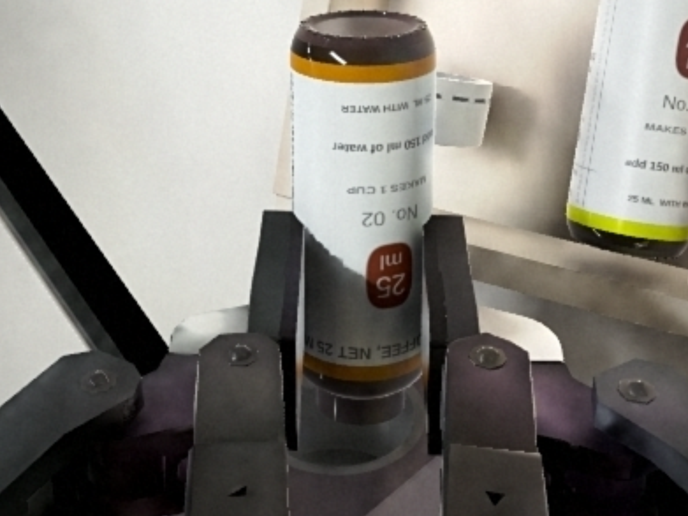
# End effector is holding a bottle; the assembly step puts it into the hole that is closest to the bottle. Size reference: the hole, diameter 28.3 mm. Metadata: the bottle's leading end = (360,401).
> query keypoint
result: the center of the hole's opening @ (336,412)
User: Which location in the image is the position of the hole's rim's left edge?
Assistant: (260,411)
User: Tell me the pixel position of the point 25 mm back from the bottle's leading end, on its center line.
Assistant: (361,274)
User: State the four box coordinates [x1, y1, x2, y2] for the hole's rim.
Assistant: [260, 363, 414, 466]
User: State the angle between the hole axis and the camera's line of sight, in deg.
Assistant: 50
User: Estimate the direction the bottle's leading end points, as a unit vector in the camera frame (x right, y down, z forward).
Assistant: [0.01, 0.95, 0.30]
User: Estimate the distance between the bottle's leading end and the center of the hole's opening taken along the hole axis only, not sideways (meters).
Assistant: 0.0041
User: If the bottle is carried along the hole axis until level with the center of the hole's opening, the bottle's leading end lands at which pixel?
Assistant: (360,419)
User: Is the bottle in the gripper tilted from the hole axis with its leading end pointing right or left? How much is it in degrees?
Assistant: 1° left
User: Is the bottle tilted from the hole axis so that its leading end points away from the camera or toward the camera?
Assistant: toward
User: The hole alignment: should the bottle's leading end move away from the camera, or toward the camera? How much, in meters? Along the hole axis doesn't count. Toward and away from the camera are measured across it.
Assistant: 0.0019 m away
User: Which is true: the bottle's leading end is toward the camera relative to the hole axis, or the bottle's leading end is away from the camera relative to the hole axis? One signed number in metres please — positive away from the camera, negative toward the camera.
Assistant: -0.0019
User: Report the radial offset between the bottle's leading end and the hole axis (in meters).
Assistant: 0.0047
